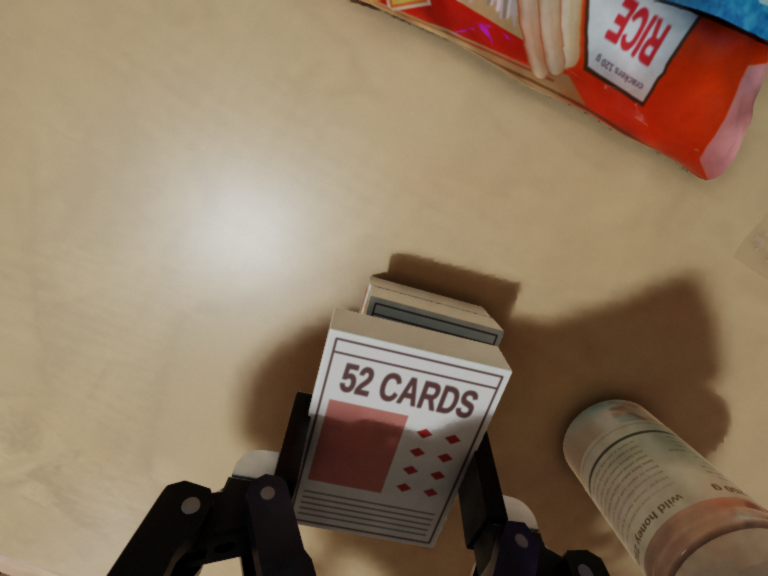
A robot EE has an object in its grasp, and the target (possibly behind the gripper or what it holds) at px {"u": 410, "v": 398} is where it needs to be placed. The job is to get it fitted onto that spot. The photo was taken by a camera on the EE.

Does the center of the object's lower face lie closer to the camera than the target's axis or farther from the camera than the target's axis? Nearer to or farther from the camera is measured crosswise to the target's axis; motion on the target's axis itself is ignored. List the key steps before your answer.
Leading end at [386, 420], target at [410, 398]
Gap along the axis ≈ 26.3 mm
Pushed straight on, it lands at [384, 388]
Its miss has a component of 12.8 px closer to the camera
Scale that way ≈ 1.84 px/mm
Offset = 12.8 / 1.84 = 7.0 mm
Answer: Closer

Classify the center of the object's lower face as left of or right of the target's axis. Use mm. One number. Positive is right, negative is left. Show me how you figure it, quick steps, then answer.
Leading end at [386, 420], target at [410, 398]
Gap along the axis ≈ 26.3 mm
Pushed straight on, it lands at [384, 388]
Its miss has a component of 24.2 px left
Scale that way ≈ 2.07 px/mm
Offset = 24.2 / 2.07 = 11.7 mm
Answer: -11.7

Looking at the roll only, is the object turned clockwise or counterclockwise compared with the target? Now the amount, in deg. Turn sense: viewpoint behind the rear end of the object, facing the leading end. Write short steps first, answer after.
Across its leading end, its midline runs from [309, 404] to [460, 436]
Matched to the target, that would run from [310, 403] to [459, 436]
So it's rolled about 1° counterclockwise
Answer: Counterclockwise, 1 degree

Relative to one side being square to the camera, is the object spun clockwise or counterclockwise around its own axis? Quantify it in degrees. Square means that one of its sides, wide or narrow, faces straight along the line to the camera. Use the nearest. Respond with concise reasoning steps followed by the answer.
Across its leading end, its midline runs from [309, 404] to [460, 436]
Square to the camera, that would run from [308, 423] to [464, 417]
So it's rolled about 17° clockwise
Answer: Clockwise, 17 degrees

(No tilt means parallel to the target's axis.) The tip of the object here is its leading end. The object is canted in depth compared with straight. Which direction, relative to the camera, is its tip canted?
Toward the camera

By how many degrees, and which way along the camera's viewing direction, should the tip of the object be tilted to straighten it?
5° away from the camera

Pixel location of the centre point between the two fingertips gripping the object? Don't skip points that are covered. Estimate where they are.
[387, 414]
